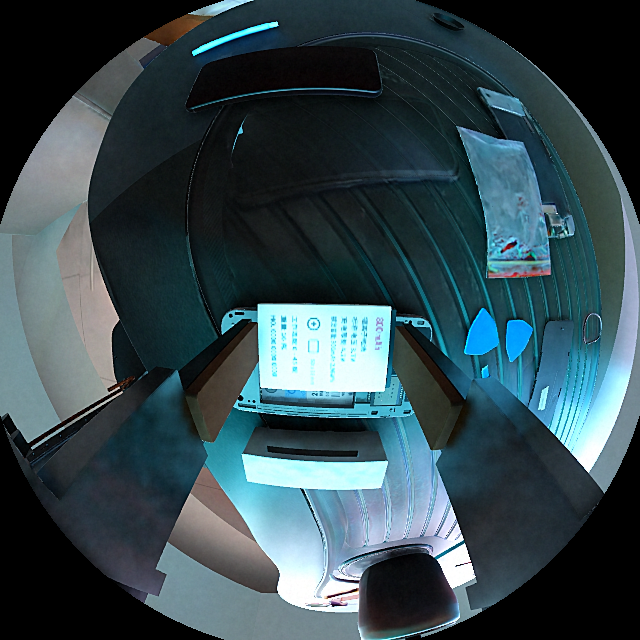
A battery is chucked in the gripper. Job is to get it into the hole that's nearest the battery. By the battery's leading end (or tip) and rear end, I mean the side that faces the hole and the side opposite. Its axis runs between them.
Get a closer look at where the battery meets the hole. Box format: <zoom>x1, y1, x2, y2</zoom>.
<zoom>180, 240, 500, 560</zoom>
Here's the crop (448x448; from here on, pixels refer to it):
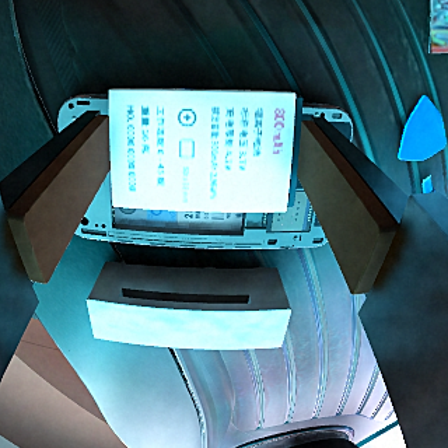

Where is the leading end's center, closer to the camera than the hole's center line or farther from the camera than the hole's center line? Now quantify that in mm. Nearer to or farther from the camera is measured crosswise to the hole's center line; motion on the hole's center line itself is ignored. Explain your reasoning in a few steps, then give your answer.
Leading end at (202, 208), hole at (184, 297)
Gap along the axis ≈ 49.6 mm
Pushed straight in, it lands at (196, 329)
Its miss has a component of 31.6 px closer to the camera
Scale that way ≈ 1.76 px/mm
Offset = 31.6 / 1.76 = 18.0 mm
Answer: 18.0 mm closer

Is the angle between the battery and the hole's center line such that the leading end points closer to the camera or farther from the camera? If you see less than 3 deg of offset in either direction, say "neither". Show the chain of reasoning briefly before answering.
If it were straight, the battery would be seen about 64° from end-on
It's seen about 66° from end-on
Its rear end leans 66 - 64 = 2° farther from the camera, so its leading end points closer to the camera
Answer: neither
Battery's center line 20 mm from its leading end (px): (204, 139)
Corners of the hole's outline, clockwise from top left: (121, 288), (249, 294), (251, 303), (118, 296)
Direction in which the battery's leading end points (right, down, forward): [-0.02, 0.99, 0.13]
